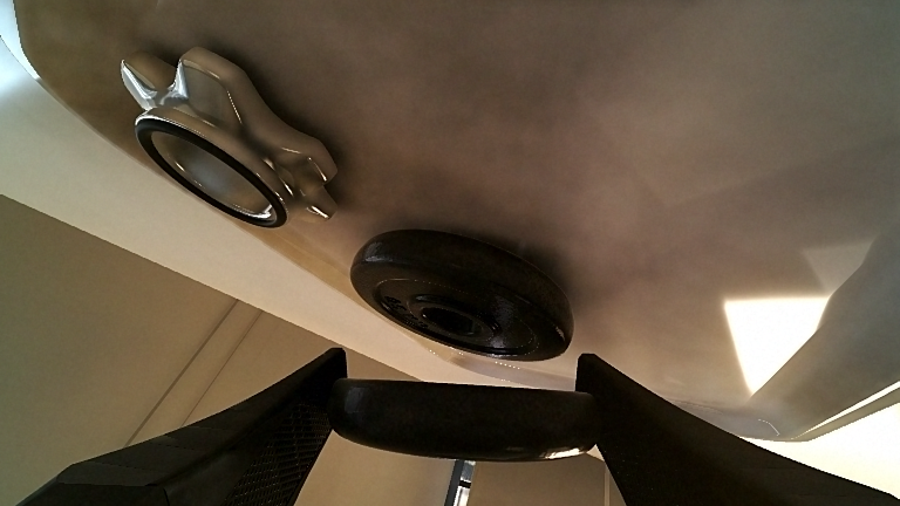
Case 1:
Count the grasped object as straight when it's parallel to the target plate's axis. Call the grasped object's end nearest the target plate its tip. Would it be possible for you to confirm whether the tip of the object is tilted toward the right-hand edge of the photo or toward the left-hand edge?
It is tilted toward the left-hand edge.
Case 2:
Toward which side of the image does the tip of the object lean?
Left
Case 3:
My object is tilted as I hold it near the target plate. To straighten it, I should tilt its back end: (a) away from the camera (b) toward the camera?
b
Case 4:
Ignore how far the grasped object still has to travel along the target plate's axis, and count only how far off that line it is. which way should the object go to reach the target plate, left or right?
left
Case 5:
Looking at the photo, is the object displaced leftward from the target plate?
No
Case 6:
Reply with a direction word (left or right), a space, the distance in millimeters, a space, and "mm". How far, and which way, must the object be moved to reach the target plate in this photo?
left 12 mm
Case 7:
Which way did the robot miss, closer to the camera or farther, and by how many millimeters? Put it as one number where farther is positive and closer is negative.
+3 mm
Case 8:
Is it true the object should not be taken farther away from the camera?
Yes
